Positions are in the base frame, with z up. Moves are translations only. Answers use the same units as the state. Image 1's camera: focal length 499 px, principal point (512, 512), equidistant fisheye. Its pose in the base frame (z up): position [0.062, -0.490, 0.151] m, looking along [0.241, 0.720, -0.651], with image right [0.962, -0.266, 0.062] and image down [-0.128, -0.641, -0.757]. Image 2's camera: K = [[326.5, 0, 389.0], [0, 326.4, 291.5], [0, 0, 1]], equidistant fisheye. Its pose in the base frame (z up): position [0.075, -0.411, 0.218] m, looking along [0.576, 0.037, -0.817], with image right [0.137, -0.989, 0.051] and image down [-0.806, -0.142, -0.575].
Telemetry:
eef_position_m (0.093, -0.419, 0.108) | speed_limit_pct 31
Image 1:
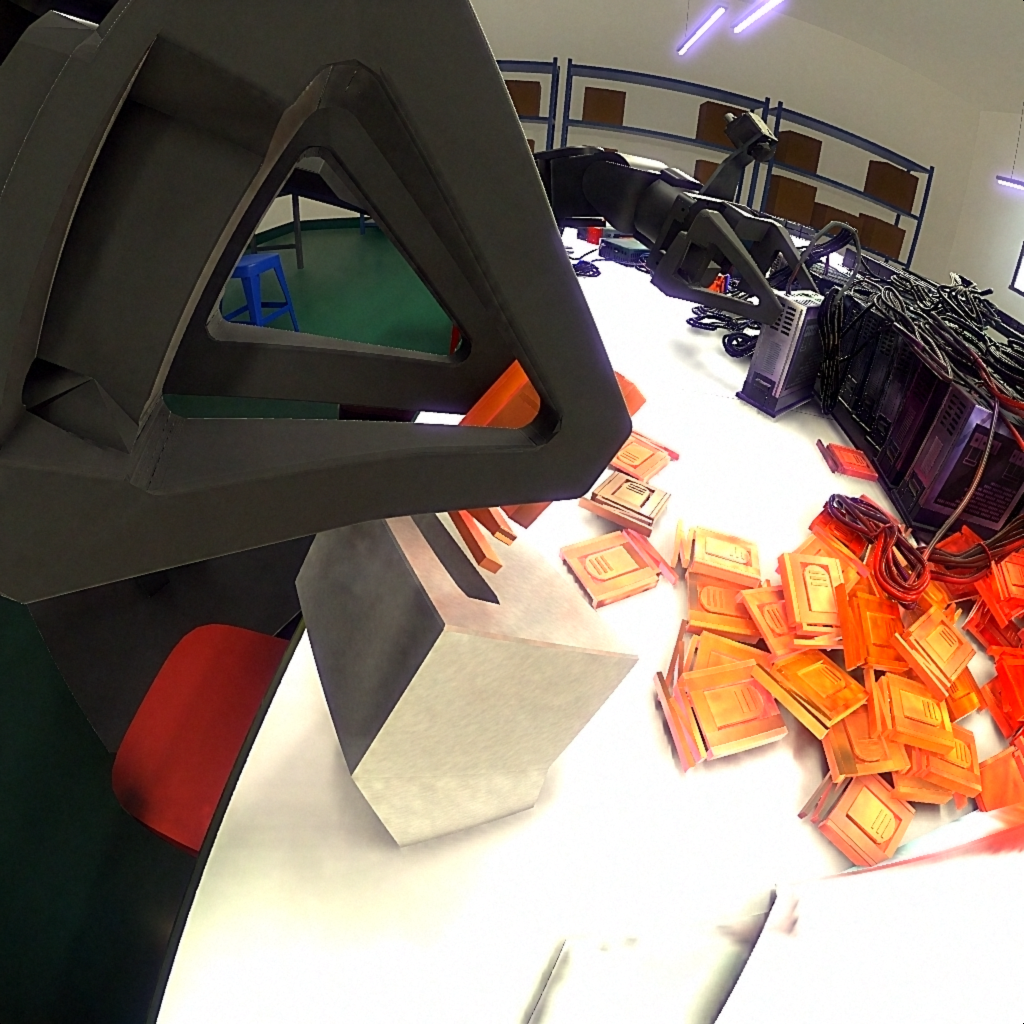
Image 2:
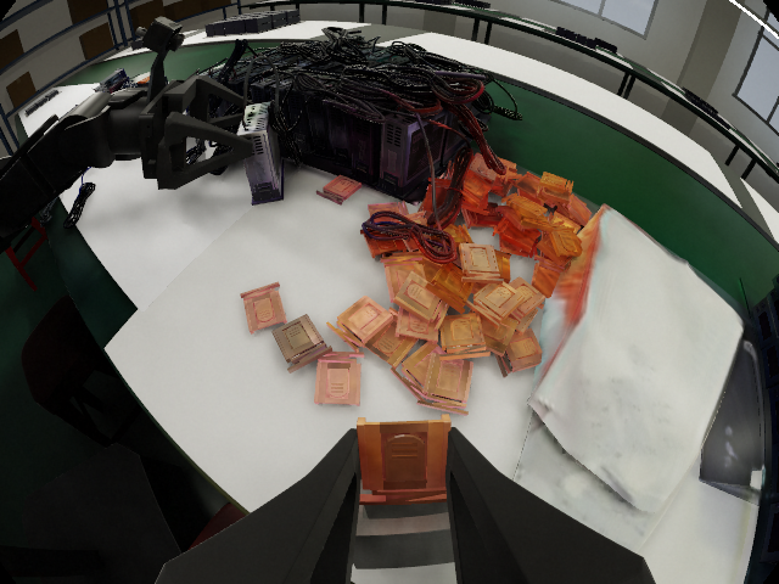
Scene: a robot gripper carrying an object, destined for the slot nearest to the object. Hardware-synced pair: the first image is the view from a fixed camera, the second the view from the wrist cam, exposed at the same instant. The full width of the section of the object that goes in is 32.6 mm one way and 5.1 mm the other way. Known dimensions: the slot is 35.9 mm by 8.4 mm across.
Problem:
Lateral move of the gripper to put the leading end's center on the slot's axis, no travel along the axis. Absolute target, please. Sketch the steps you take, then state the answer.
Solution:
Now at (0.093, -0.419, 0.108)
Move by (0.000, -0.002, 0.000)
x: 0.093 + 0.000 = 0.093
y: -0.419 - 0.002 = -0.421
z: 0.108 + 0.000 = 0.108
Answer: (0.093, -0.421, 0.108)
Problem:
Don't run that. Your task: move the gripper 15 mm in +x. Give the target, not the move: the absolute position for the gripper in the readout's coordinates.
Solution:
(0.108, -0.419, 0.108)
